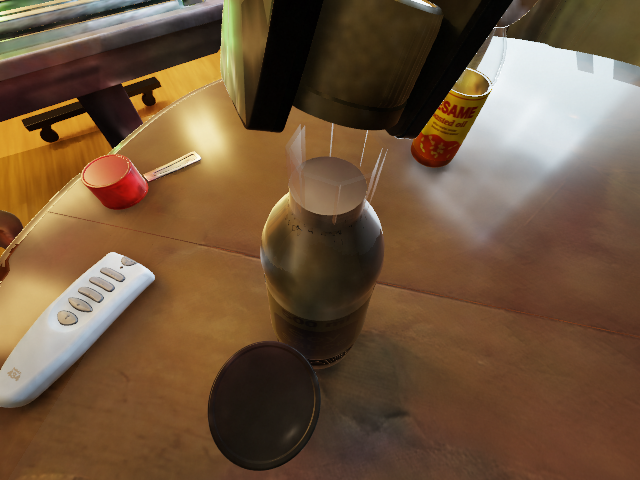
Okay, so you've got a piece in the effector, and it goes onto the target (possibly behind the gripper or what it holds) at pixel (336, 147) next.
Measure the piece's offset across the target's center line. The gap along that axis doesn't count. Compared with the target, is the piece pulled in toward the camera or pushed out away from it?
Pushed out
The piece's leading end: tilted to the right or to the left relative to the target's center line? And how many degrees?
left, 13°
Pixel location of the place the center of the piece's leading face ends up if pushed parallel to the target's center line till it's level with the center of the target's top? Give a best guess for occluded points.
[328, 143]
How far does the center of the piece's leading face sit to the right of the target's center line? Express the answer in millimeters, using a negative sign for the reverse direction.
-2.3
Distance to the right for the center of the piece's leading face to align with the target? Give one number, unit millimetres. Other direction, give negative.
2.3
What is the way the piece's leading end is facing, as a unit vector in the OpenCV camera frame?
[-0.28, 0.65, 0.70]
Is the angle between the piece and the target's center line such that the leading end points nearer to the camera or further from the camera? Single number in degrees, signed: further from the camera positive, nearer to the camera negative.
-12
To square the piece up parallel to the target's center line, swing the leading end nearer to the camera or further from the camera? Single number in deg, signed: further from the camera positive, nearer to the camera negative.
12
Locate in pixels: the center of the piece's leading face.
[332, 91]
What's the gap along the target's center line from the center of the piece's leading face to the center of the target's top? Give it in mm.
15.0 mm
